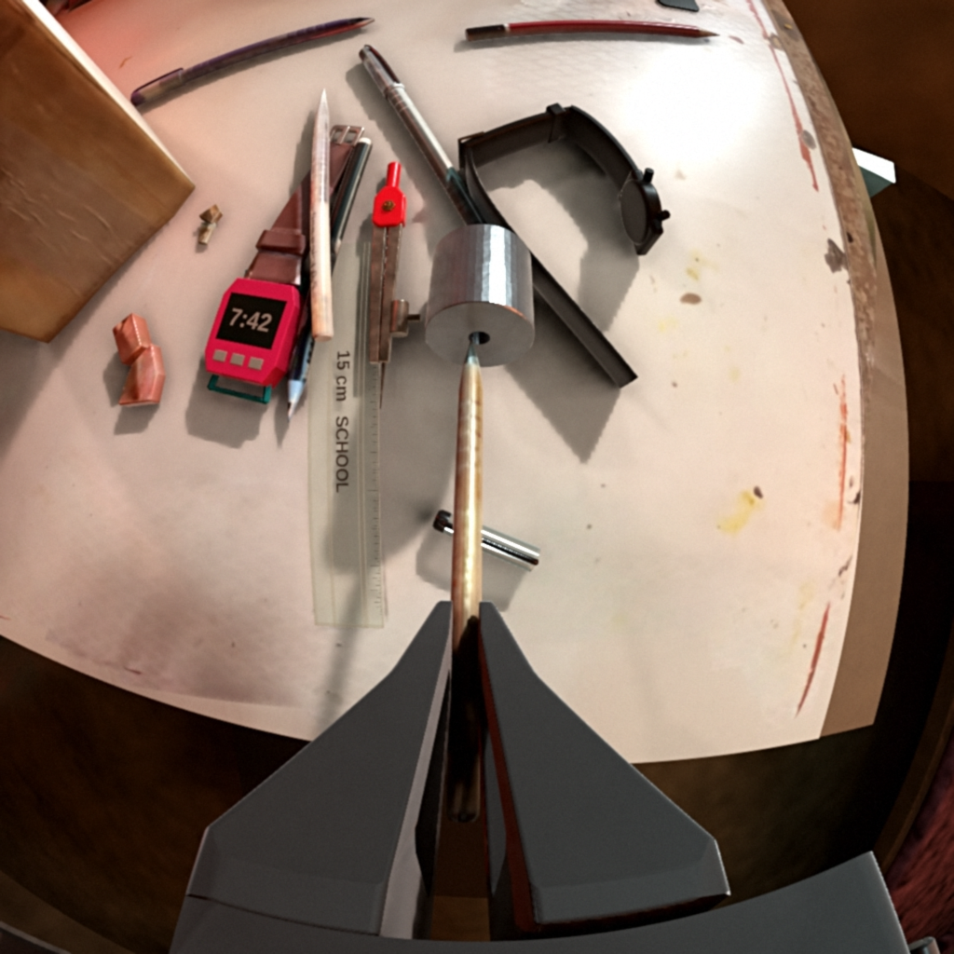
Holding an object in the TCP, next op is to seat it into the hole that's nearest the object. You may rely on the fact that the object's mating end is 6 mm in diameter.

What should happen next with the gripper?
Swing the object's back end 8° further from the camera, pivoting on its leading end. Shift the object 2.4 mm to the right and 0.8 mm further from the camera. Then push it straight in.
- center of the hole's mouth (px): [479, 337]
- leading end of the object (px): [471, 341]
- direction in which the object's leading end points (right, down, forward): [0.01, -0.88, 0.48]
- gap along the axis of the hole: 2.0 mm
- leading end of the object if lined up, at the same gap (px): [479, 342]
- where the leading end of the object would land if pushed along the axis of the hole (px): [472, 336]
